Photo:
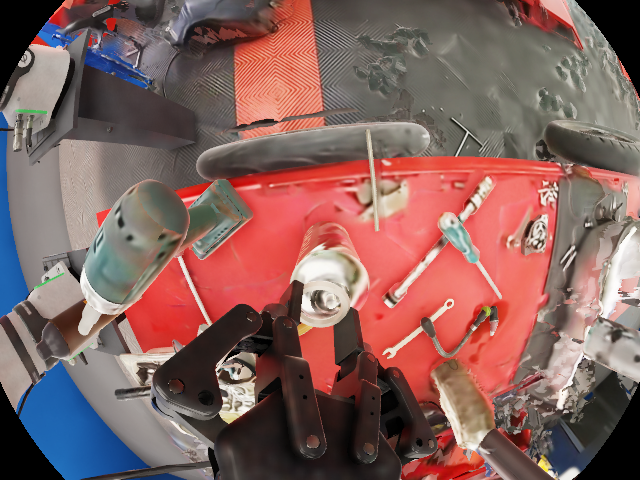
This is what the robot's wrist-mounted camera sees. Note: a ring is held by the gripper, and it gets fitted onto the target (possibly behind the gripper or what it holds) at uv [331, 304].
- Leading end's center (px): (319, 302)
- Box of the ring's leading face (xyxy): [291, 279, 348, 322]
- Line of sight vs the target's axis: 29°
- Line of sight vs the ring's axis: 42°
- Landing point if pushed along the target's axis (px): (319, 298)
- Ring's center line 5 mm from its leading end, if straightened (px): (319, 306)
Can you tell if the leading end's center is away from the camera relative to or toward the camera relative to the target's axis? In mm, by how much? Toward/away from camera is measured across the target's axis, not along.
4.6 mm toward
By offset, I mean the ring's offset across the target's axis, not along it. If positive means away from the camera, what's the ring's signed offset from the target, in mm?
-4.6 mm
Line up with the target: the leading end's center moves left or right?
Right
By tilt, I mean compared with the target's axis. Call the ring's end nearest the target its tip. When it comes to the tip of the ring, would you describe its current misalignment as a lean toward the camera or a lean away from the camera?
Toward
